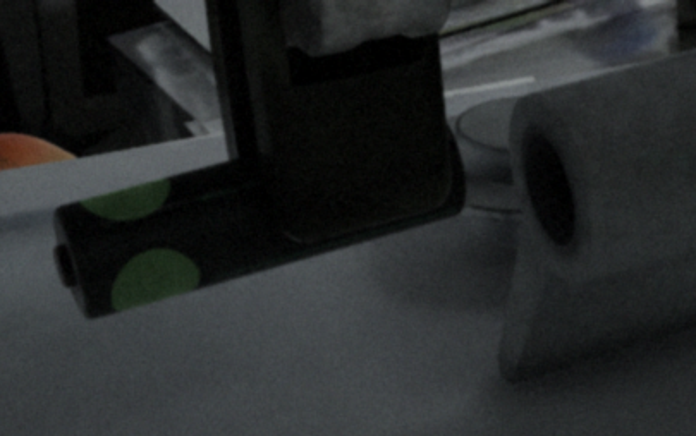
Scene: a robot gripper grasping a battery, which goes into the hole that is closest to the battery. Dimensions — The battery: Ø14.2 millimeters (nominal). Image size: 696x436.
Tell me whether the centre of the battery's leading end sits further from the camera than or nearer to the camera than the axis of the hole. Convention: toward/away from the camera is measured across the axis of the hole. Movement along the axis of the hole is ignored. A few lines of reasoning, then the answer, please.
Leading end at [447, 160], hole at [549, 189]
Gap along the axis ≈ 13.6 mm
Pushed straight in, it lands at [544, 133]
Its miss has a component of 10.5 px nearer to the camera
Scale that way ≈ 2.73 px/mm
Offset = 10.5 / 2.73 = 3.8 mm
Answer: Nearer
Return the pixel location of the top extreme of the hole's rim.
[533, 133]
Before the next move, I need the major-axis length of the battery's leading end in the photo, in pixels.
112
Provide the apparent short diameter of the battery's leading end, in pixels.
35
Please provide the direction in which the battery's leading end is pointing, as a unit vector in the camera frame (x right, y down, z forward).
[0.92, -0.28, 0.29]
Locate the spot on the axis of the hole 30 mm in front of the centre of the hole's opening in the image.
[334, 250]
